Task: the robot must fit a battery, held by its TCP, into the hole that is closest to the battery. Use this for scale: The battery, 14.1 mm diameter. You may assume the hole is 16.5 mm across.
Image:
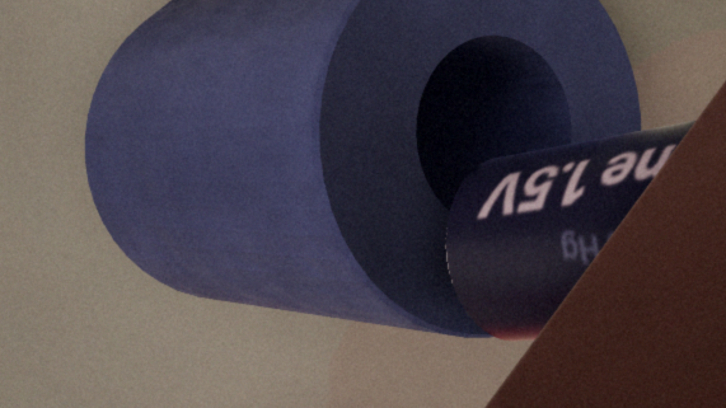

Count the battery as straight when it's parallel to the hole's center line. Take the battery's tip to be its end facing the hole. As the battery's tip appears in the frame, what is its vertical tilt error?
Tip tilted down
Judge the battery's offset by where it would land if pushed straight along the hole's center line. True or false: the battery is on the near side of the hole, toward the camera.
True
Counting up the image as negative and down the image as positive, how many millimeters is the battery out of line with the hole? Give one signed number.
+9.4 mm
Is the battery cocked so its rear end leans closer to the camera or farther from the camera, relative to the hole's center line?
Farther
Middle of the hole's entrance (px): (498, 131)
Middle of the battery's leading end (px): (506, 248)
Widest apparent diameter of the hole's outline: 193 px
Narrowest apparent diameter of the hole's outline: 154 px
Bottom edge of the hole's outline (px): (496, 229)
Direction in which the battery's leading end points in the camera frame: [-0.80, 0.19, 0.57]
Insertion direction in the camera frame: [-0.69, 0.08, 0.72]
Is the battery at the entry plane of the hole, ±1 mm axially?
No
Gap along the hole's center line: 7.9 mm
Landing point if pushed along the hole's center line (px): (447, 244)
